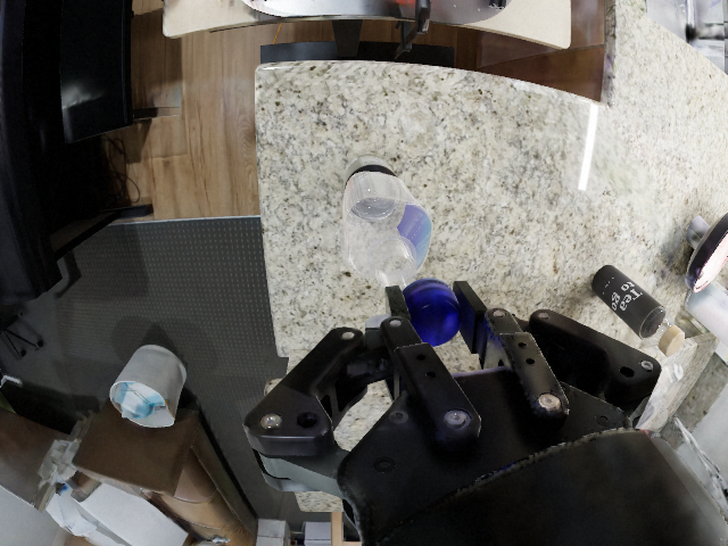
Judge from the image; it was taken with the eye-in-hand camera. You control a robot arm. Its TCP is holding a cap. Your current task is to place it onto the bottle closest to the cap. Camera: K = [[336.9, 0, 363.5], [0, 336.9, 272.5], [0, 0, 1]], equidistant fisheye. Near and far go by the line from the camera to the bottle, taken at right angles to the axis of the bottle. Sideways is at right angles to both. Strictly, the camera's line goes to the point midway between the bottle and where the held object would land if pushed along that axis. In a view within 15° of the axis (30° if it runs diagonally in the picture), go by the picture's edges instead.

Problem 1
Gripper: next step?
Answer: Move the cap 10 mm to the left and 4 mm toward the viewer. Then guide it straight on.
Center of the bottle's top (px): (396, 272)
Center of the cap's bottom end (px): (426, 303)
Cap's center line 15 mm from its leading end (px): (432, 320)
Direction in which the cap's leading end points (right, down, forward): [-0.05, -0.46, 0.89]
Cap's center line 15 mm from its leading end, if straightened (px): (432, 320)
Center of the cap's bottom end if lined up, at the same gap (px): (405, 303)
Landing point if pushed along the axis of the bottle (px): (414, 272)
